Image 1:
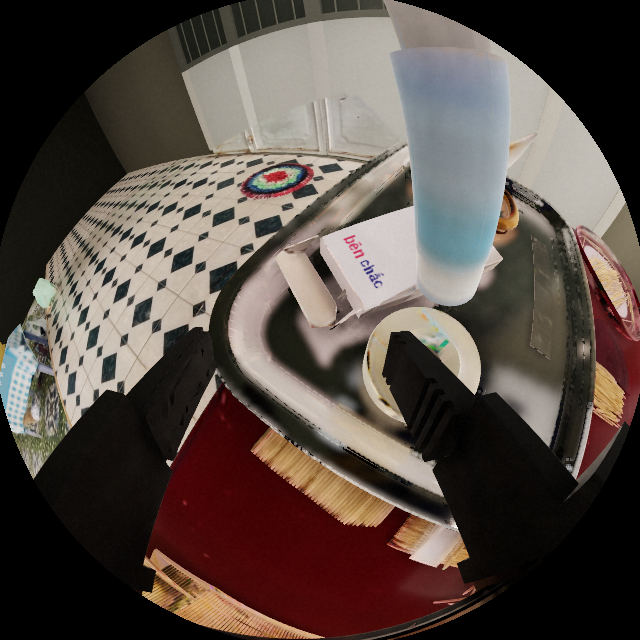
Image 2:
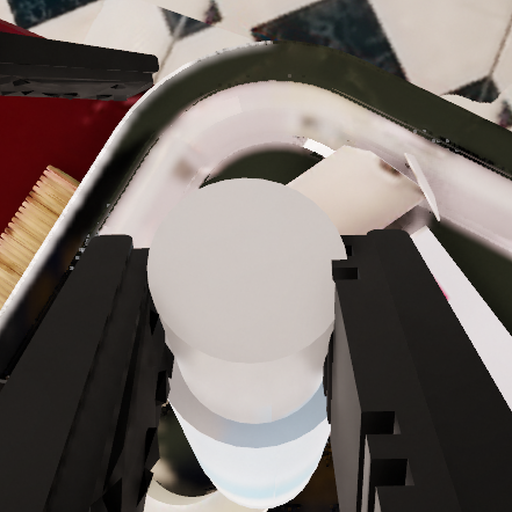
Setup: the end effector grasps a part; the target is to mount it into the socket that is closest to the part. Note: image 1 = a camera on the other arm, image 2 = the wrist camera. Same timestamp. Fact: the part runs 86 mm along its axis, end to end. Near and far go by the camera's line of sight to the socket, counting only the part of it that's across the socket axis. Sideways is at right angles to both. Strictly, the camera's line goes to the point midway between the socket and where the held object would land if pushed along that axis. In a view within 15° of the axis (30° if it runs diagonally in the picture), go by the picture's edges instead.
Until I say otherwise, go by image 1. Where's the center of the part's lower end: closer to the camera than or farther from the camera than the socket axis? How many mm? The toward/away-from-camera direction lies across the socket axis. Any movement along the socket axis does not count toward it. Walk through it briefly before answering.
Leading end at (447, 279), socket at (428, 360)
Gap along the axis ≈ 25.2 mm
Pushed straight in, it lands at (425, 315)
Its miss has a component of 31.3 px farther from the camera
Scale that way ≈ 2.16 px/mm
Offset = 31.3 / 2.16 = 14.5 mm
Answer: 14.5 mm farther
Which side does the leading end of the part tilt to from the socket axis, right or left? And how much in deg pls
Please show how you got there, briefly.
Leading end at (447, 279)
30 mm back along its center line: (457, 196)
If it were straight, that would be at (484, 203)
The difference has a component of 26.2 px left
At about 4.21 px/mm, that's 26.2 / 4.21 = 6.2 mm
Its tail end leans asin(6.2 / 30) = 12° that way, so its leading end points right
Answer: 12° right
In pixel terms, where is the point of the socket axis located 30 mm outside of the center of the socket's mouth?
(464, 325)
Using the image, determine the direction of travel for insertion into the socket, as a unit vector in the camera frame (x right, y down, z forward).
[0.10, 0.46, 0.88]
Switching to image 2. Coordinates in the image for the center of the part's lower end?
(259, 448)
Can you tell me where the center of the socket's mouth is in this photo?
(181, 439)
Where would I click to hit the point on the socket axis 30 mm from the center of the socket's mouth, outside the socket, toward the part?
(152, 446)
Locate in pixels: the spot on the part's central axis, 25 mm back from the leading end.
(257, 420)
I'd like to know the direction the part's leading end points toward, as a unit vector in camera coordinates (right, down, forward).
[0.01, 0.43, 0.90]
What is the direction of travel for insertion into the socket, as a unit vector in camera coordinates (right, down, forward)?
[0.08, 0.22, 0.97]
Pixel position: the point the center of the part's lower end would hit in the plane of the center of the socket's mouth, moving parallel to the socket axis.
(268, 442)
